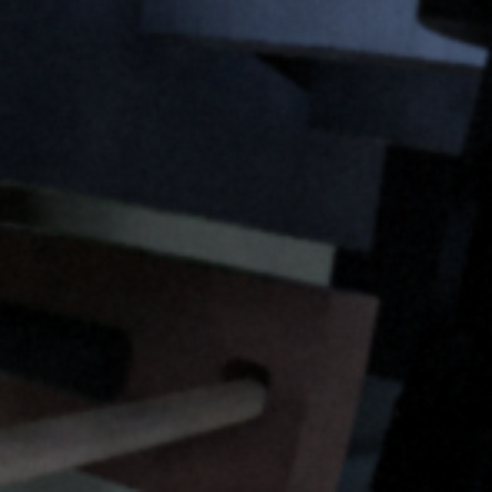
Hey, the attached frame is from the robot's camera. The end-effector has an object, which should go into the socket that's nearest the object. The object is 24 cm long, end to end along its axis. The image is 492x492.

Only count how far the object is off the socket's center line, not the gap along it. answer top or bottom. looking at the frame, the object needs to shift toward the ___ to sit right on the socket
top

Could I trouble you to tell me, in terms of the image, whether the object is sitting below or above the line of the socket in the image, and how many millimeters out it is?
Below, 2.9 mm

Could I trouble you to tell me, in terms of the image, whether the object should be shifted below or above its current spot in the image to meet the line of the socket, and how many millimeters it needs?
Above, 2.9 mm

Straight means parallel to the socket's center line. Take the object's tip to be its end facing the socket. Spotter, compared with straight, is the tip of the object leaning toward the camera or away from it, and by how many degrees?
Toward the camera, 5°

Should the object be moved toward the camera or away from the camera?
away from the camera
